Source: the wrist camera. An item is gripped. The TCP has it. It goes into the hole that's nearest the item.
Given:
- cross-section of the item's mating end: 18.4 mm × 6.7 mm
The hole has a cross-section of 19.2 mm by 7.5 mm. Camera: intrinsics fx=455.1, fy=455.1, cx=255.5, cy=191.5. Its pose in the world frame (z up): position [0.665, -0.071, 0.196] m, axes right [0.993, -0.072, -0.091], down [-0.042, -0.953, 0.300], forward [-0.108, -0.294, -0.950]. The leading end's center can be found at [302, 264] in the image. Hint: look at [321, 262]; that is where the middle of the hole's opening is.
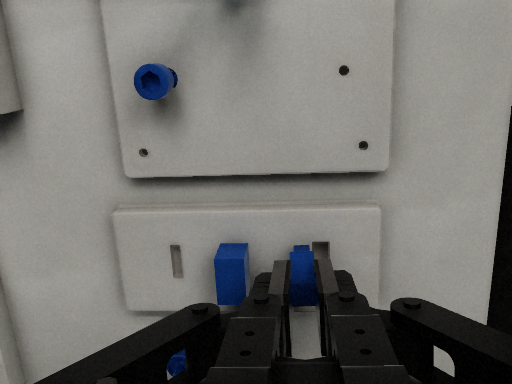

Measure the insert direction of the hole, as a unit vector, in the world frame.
[0.00, 0.00, -1.00]
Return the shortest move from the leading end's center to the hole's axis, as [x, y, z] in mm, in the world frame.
[8.1, -0.4, 0.0]
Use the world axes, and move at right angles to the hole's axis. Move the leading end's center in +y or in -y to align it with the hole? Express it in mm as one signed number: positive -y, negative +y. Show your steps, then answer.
Move right ≈ 8.1 mm, along [1.00, 0.02, 0.00]
Move away from the camera ≈ 0.5 mm, along [0.02, -1.00, 0.00]
y: 8.1 × 0.02 + 0.5 × -1.0 = -0.3 mm
So: +0.3
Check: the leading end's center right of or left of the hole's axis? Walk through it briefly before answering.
Leading end at [302, 264], hole at [321, 262]
Gap along the axis ≈ 2.6 mm
Pushed straight in, it lands at [302, 262]
Its miss has a component of 18.7 px left
Scale that way ≈ 2.31 px/mm
Offset = 18.7 / 2.31 = 8.1 mm
So: left
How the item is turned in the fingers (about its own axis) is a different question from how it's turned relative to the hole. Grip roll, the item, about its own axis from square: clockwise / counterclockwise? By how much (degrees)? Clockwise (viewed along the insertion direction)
0°
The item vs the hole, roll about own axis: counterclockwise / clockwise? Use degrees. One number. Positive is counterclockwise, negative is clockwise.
+1
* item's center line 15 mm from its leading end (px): [303, 281]
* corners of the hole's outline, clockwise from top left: [311, 242], [329, 241], [330, 281], [313, 282]
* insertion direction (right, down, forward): [0.09, -0.30, 0.95]
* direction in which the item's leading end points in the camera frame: [0.08, -0.29, 0.95]
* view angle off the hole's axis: 26°
